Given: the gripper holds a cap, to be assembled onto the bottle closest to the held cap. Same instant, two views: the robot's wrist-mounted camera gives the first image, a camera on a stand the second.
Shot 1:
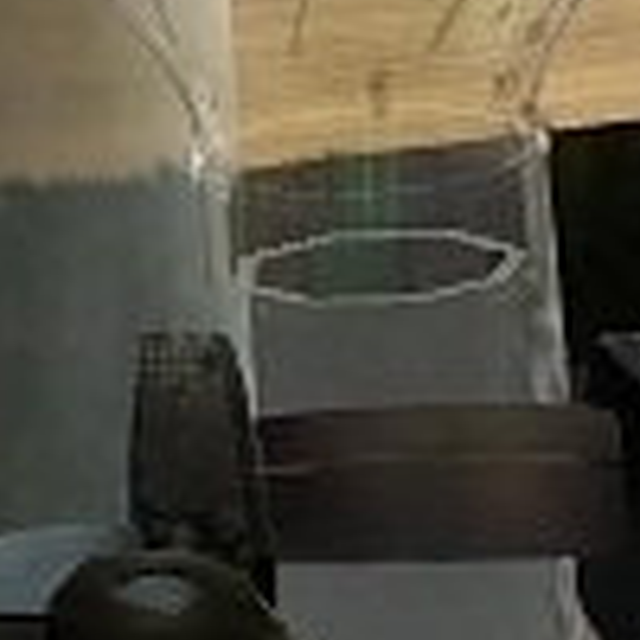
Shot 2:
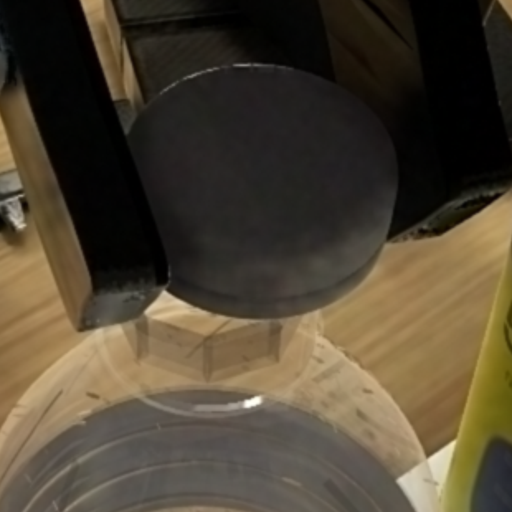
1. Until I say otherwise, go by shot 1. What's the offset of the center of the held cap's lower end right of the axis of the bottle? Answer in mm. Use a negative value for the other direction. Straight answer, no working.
2.4
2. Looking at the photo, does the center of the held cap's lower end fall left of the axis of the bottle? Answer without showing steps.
no
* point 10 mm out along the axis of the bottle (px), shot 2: (210, 202)
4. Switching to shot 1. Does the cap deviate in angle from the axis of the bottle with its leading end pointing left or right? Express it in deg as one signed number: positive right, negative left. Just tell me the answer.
1
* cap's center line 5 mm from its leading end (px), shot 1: (429, 491)
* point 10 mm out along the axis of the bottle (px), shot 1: (388, 411)
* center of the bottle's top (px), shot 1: (376, 269)
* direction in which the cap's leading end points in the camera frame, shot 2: [0.03, 0.58, 0.81]
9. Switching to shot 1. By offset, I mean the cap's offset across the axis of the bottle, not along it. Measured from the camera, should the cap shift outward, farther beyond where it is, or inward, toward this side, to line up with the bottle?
Inward
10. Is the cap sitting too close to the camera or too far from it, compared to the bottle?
Too far
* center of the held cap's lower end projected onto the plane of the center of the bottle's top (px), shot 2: (248, 287)
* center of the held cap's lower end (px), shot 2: (251, 217)
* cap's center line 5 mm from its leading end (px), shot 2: (256, 182)
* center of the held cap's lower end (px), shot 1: (424, 419)
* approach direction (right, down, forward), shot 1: [-0.02, -0.93, 0.36]
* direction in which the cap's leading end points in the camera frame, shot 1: [-0.02, -0.97, 0.25]
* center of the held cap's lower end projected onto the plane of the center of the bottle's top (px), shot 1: (411, 280)
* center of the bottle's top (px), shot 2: (209, 272)
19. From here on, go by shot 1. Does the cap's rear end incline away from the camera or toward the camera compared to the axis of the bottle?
away
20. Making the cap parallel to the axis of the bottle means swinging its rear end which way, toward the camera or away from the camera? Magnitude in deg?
toward, 6°
